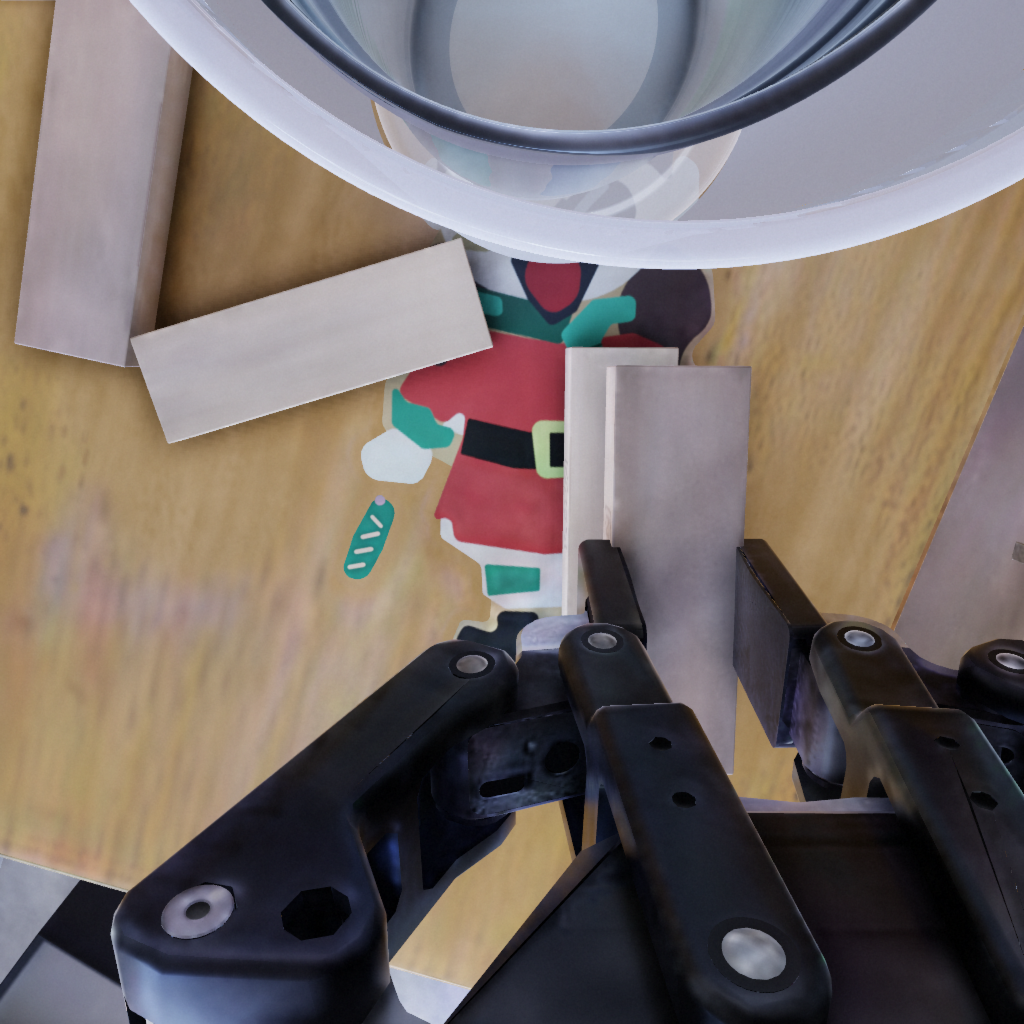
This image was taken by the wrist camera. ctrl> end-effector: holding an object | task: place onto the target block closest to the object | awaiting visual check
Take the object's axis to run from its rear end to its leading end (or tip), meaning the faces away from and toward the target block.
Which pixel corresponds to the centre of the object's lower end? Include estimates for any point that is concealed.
(663, 561)
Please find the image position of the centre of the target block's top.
(620, 515)
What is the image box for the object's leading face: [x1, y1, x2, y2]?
[598, 366, 731, 744]
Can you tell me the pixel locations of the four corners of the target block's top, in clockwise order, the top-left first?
(569, 345), (681, 345), (668, 674), (564, 674)
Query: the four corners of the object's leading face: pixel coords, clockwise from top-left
(606, 366), (731, 366), (716, 744), (598, 744)
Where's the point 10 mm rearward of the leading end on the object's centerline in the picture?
(672, 572)
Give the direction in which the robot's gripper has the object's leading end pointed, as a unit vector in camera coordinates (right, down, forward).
[-0.01, -0.15, 0.99]
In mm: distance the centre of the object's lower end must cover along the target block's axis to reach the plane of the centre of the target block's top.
Can't tell exactly when looking along the axis: about 21 to 43 mm. A look from the side would help.
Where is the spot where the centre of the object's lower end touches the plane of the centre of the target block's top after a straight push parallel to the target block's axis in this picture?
(639, 533)
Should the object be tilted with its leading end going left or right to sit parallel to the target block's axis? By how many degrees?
1° left
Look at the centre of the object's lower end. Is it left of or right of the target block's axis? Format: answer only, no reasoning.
Right
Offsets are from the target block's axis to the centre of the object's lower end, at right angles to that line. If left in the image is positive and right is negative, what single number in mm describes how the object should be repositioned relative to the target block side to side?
+4.4 mm
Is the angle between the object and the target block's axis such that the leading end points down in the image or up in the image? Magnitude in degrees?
1° down
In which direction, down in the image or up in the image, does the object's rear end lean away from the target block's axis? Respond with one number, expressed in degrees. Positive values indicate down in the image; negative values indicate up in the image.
-1
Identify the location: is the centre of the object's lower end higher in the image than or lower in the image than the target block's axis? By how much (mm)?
4.2 mm lower
